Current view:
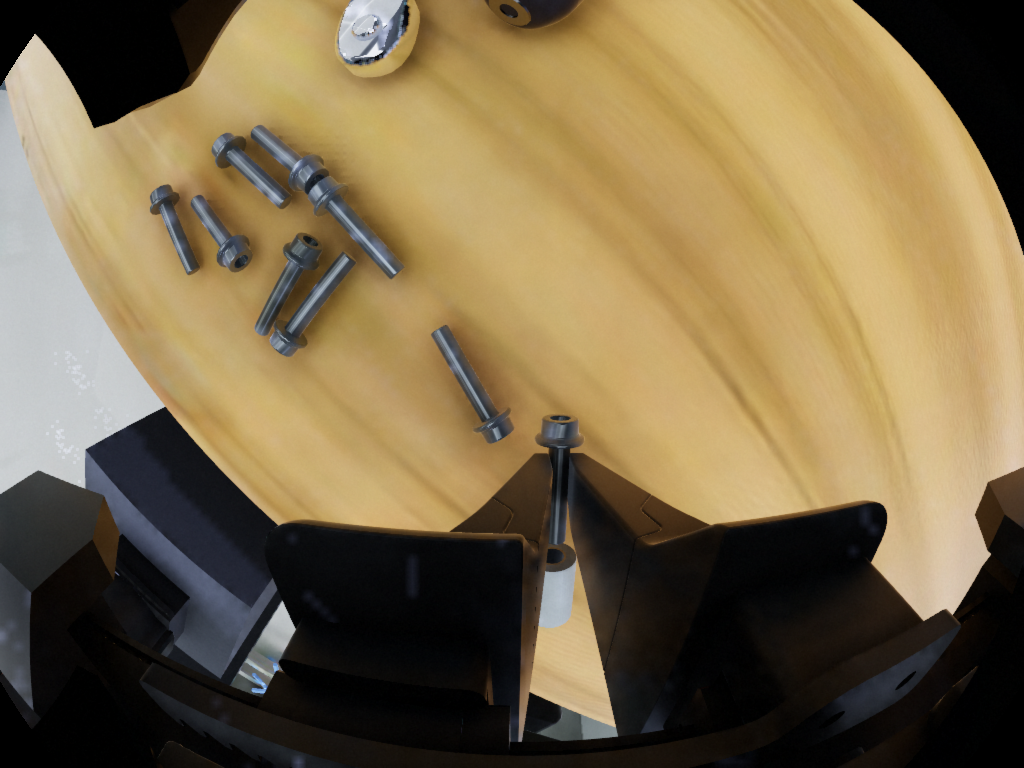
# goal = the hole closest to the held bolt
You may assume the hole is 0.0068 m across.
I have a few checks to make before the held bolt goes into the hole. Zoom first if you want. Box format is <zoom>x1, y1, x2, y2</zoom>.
<zoom>470, 450, 610, 590</zoom>
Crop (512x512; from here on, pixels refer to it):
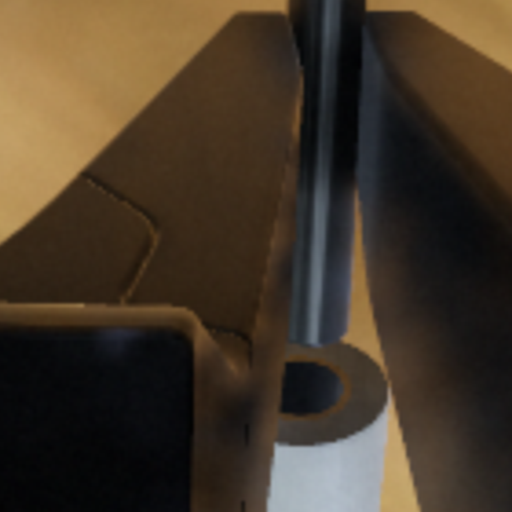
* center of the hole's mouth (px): [299, 387]
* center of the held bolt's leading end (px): [312, 330]
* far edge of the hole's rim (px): [301, 360]
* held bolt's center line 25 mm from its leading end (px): [325, 35]
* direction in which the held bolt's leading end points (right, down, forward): [0.00, 0.99, 0.17]
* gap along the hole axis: 4.8 mm
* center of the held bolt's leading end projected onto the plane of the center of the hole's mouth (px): [309, 376]
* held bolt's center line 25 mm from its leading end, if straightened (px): [324, 51]

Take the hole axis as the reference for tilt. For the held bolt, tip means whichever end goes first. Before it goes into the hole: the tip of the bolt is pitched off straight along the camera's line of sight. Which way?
Toward the lens

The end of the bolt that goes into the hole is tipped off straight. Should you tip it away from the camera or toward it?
away

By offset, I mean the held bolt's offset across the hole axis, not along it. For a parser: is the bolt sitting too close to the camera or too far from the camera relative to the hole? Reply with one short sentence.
It is too far from the camera.

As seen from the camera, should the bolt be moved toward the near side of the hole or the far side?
near
